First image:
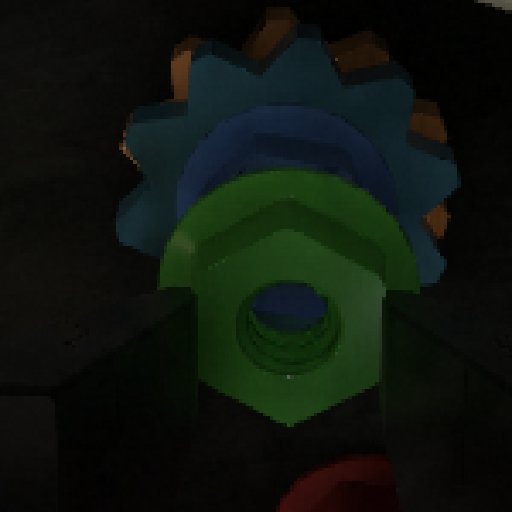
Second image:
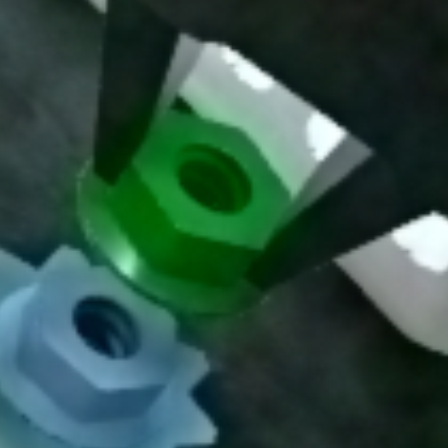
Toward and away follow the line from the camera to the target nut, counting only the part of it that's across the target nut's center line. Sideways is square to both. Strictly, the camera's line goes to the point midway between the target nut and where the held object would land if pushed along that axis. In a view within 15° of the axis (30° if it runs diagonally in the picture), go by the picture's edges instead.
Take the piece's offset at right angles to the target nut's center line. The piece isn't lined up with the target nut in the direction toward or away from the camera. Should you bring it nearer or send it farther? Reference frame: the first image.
Farther
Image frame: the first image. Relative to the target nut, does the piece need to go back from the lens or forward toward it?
Back from the lens, 3 mm.
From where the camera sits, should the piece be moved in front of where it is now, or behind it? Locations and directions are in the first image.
behind
